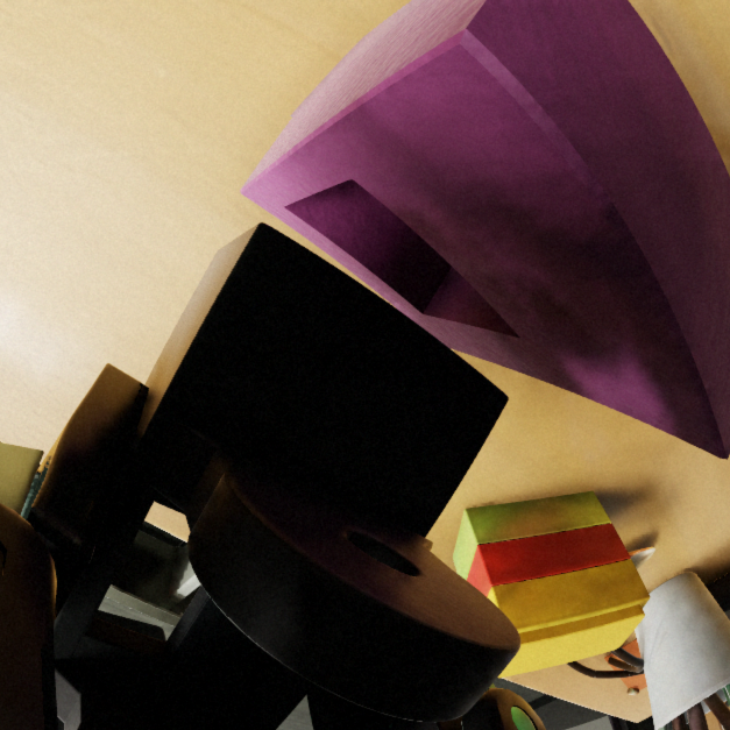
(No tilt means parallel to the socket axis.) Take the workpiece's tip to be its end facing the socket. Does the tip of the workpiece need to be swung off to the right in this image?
Yes.
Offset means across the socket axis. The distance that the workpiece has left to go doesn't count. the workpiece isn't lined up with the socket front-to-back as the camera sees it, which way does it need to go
back, away from the camera
